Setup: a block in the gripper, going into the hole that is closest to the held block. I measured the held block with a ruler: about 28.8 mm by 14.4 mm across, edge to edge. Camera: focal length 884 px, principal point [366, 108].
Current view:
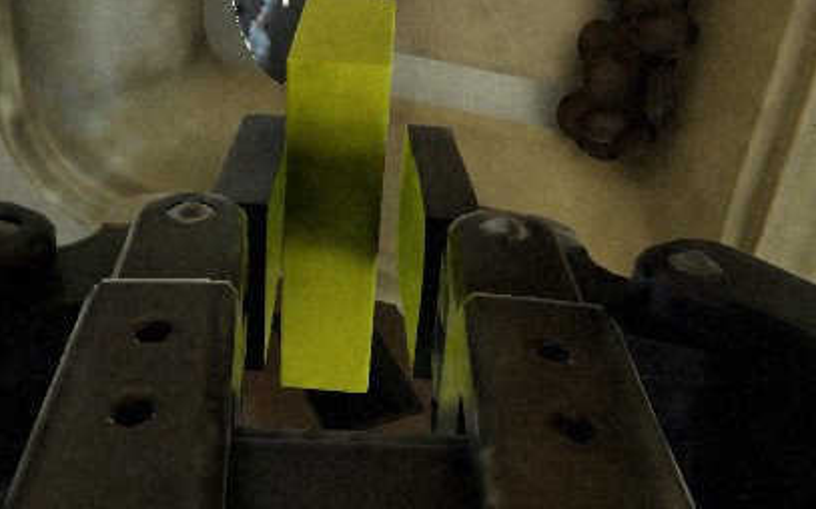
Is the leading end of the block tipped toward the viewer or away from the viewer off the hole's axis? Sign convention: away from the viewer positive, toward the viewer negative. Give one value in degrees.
-1
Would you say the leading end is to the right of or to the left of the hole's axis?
Left
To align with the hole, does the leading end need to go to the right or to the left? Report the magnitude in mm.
Right, 3 mm
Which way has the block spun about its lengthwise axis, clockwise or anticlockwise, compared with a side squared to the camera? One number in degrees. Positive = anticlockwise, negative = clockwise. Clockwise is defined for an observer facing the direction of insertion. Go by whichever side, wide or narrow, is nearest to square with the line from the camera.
-3
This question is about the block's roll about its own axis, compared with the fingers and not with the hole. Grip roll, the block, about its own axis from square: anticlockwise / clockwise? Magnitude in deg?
Clockwise, 3 degrees
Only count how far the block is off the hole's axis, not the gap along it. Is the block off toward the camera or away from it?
toward
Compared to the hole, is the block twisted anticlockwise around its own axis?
No
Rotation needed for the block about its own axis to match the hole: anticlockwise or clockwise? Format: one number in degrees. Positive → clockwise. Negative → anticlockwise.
-26
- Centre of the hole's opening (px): [342, 360]
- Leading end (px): [330, 333]
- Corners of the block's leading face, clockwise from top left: [299, 280], [374, 286], [367, 395], [279, 388]
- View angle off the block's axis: 50 degrees
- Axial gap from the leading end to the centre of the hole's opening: 20 mm
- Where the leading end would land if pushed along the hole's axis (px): [326, 415]
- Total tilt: 1 degree
